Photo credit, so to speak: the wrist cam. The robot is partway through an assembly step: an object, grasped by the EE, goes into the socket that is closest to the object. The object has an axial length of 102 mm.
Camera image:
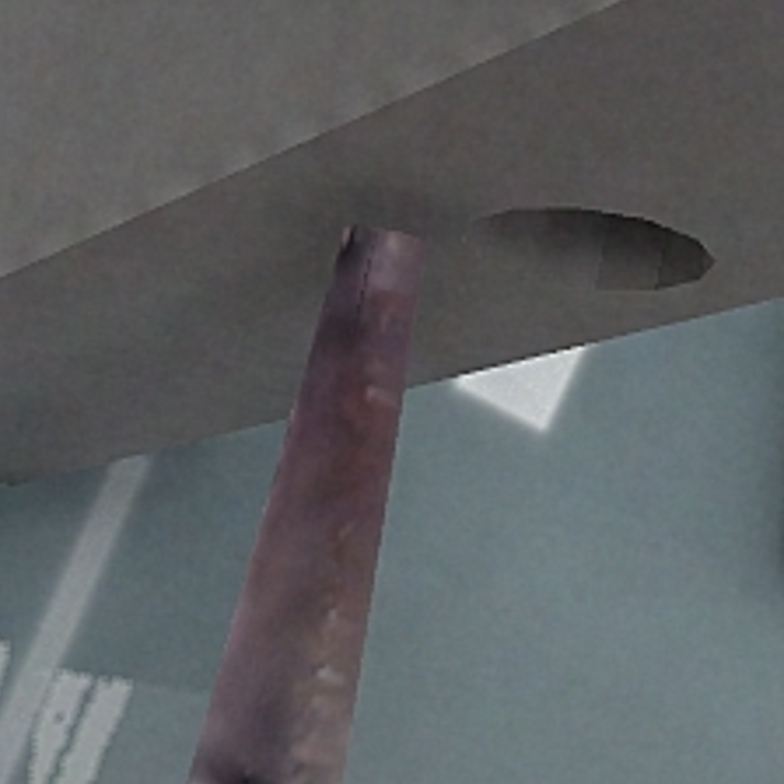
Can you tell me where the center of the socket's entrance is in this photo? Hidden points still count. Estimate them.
[587, 250]

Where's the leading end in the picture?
[385, 236]

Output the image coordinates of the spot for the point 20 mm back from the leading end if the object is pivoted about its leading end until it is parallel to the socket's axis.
[302, 676]

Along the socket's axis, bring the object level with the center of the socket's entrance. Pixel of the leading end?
[391, 206]

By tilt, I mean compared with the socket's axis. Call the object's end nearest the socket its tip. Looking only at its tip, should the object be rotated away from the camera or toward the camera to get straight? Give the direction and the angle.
Away from the camera, 8°

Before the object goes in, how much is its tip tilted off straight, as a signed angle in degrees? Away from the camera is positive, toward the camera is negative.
-8°

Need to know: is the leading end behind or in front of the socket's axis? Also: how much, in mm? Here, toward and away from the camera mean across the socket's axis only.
in front, 2.6 mm

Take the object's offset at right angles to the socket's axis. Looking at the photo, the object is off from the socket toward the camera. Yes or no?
Yes

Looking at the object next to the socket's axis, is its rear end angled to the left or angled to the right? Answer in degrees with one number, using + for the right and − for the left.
-2

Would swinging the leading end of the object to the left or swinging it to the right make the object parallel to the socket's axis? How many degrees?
left, 2°
